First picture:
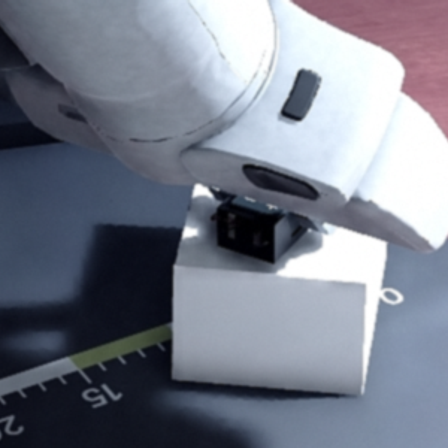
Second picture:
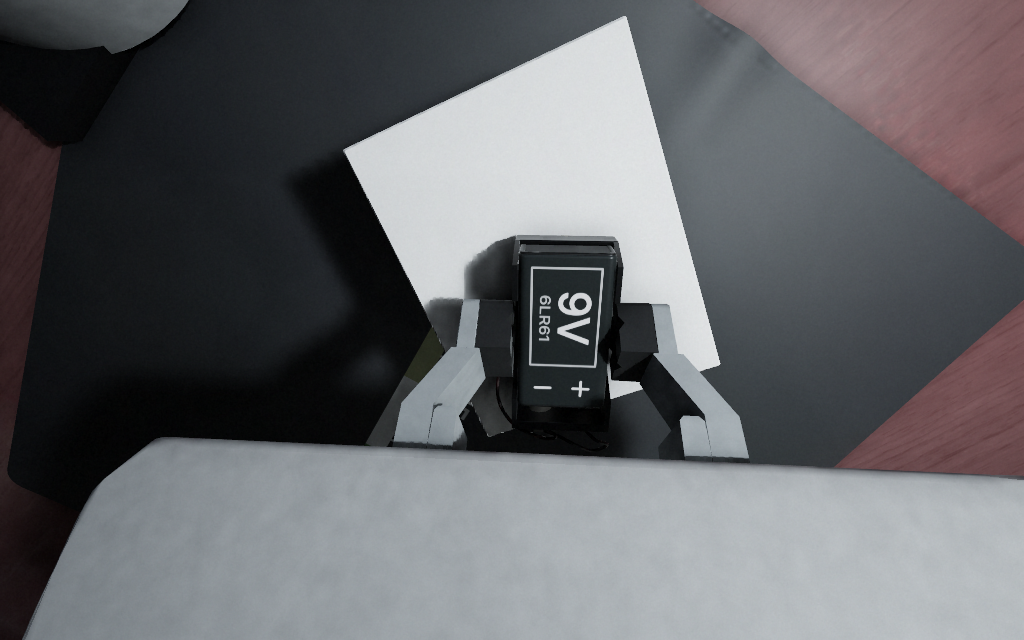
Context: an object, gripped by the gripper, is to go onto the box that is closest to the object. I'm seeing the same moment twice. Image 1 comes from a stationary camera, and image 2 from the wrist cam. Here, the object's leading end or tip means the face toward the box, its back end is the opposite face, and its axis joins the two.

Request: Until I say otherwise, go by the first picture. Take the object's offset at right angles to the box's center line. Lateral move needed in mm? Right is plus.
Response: 4 mm

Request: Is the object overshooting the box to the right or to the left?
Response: left

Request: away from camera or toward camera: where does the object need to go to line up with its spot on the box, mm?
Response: away from camera, 18 mm

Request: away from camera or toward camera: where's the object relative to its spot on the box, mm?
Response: toward camera, 18 mm

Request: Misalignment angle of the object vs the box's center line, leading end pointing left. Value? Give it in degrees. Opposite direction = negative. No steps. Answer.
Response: 0
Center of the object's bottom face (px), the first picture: [276, 224]
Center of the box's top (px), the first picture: [284, 204]
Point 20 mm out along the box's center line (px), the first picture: [285, 167]
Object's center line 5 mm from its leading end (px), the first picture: [276, 215]
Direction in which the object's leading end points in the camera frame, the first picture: [0.00, 0.82, 0.57]
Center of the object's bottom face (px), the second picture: [561, 321]
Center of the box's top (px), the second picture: [544, 265]
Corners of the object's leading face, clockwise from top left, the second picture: [516, 234], [614, 235], [600, 397], [515, 394]
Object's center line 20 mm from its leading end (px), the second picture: [563, 347]
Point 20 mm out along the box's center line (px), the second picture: [545, 284]
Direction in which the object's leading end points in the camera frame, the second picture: [0.07, -0.36, 0.93]
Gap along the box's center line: 2 mm
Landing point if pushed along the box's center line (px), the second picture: [560, 319]
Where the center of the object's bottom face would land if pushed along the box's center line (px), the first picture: [276, 228]
